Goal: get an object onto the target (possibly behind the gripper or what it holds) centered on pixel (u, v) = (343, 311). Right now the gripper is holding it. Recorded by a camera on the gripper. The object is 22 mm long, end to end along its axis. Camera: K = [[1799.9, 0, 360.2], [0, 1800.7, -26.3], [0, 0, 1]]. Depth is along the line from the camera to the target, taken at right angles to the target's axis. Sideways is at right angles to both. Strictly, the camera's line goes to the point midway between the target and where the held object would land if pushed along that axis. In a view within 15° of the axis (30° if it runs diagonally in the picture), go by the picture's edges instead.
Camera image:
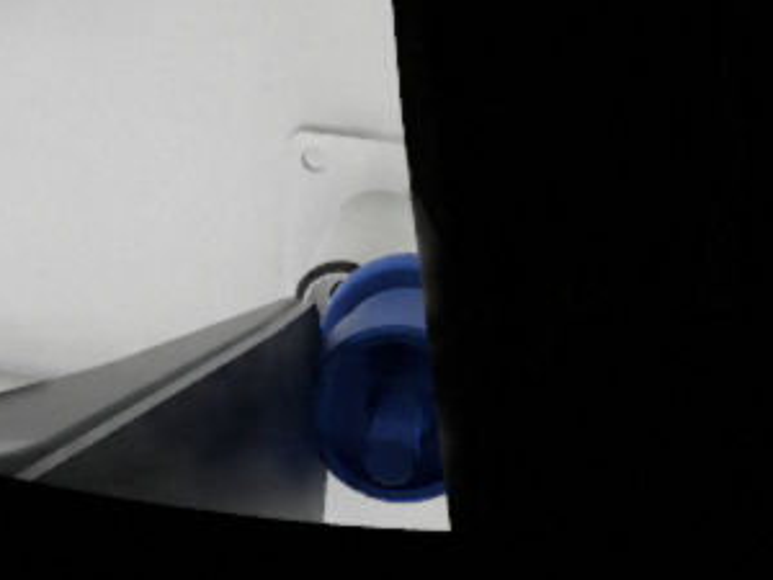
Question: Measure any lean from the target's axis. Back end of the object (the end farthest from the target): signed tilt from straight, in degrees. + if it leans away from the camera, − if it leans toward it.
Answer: -9°
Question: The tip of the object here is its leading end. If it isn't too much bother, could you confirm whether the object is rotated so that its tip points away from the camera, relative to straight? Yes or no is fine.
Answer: Yes
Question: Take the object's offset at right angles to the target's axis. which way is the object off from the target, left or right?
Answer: right
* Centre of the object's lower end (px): [412, 339]
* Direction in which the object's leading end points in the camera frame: [0.10, -0.17, 0.98]
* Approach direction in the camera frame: [0.21, -0.28, 0.94]
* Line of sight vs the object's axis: 21°
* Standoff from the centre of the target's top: 1.2 mm
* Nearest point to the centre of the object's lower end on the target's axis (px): [340, 318]
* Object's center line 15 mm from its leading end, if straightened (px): [374, 438]
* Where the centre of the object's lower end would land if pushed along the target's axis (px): [415, 331]
